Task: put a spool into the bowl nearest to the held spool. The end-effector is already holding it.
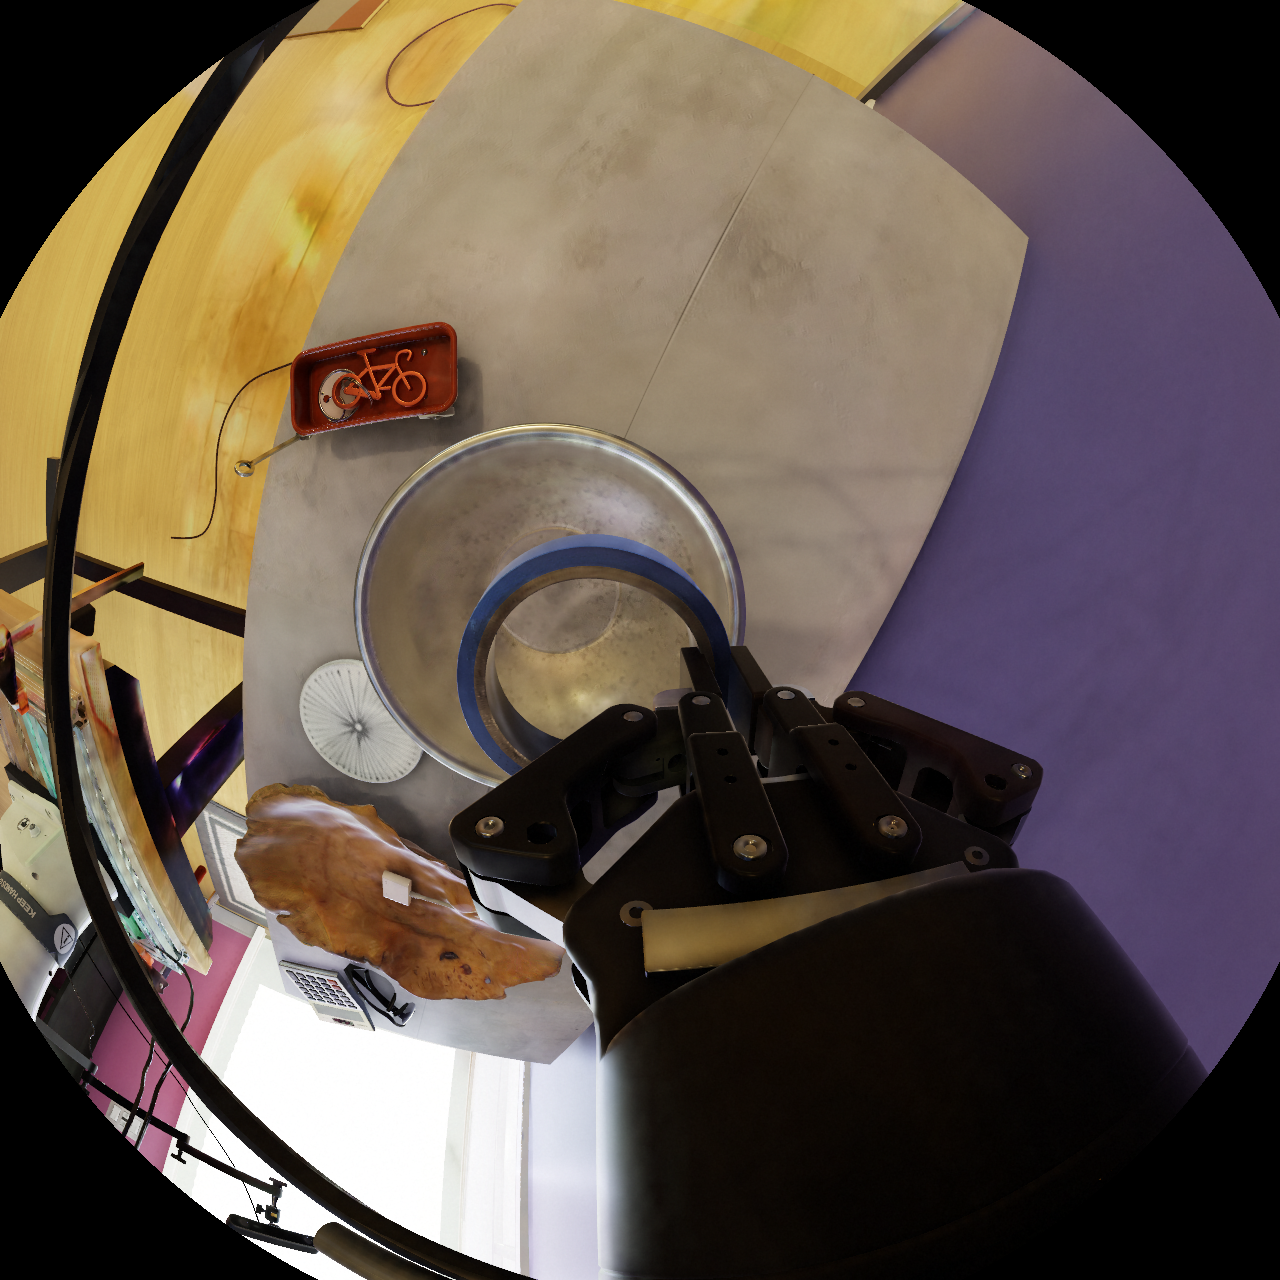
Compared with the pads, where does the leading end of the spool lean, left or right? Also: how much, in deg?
3 degrees left
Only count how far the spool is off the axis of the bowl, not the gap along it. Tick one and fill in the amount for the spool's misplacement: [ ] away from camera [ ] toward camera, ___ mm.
Toward camera, 13.1 mm
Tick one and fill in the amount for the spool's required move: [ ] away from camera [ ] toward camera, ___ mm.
Away from camera, 13.1 mm
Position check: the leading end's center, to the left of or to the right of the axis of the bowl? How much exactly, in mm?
21.6 mm right
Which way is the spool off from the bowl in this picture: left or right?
right
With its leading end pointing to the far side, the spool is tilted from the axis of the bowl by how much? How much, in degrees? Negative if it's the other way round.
+1
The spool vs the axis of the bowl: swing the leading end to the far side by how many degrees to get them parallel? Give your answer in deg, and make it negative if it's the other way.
-1
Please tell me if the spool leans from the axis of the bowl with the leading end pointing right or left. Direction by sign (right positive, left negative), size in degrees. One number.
0
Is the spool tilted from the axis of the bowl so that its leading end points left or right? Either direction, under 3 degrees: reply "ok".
ok
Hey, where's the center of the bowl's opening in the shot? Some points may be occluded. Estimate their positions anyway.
[543, 635]
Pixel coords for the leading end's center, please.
[592, 660]
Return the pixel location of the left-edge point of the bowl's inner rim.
[362, 614]
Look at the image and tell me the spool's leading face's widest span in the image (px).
247
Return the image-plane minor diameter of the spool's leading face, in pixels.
228
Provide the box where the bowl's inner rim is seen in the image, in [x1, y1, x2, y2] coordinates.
[362, 435, 735, 788]
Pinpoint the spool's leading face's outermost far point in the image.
[579, 763]
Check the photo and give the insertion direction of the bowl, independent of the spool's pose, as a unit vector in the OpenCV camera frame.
[-0.10, -0.38, 0.92]
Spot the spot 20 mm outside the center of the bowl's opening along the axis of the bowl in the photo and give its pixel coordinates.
[540, 651]
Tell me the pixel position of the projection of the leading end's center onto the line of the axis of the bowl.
[532, 685]
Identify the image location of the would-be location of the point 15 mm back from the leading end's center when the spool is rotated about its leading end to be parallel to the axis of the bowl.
[593, 678]
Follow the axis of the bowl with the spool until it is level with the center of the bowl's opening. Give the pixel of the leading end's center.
[591, 614]
